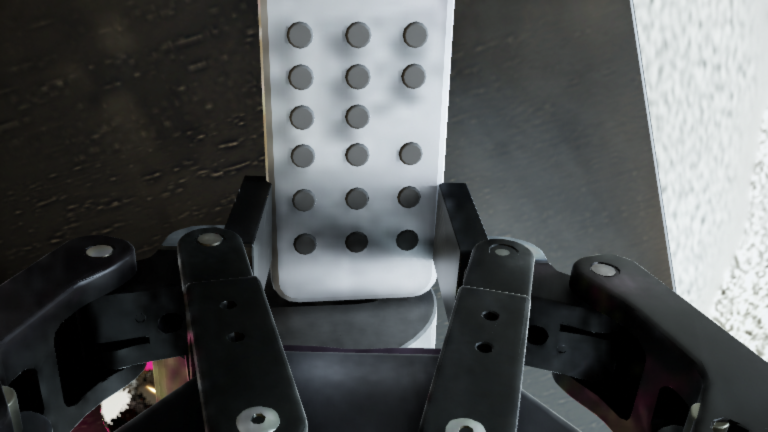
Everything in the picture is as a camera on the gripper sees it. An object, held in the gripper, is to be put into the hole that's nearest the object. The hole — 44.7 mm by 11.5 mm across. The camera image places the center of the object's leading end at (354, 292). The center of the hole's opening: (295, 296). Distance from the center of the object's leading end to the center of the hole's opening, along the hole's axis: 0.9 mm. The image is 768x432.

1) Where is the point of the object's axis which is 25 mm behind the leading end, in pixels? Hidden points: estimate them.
(354, 208)

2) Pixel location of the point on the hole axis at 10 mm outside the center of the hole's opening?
(294, 262)

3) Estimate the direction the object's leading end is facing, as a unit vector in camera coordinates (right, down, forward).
[-0.02, 0.91, 0.42]

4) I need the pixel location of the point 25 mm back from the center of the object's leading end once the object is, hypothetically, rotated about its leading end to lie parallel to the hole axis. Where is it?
(355, 206)

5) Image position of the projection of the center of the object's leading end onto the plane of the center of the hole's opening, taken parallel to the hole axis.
(354, 296)

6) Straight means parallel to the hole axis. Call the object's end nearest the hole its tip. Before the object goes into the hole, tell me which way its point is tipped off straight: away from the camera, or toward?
Away

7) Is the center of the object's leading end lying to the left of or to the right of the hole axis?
right

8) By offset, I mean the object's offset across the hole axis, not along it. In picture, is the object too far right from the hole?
Yes

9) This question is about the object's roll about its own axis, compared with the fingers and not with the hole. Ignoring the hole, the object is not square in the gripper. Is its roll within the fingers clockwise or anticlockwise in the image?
Anticlockwise

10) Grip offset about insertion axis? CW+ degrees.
-5°
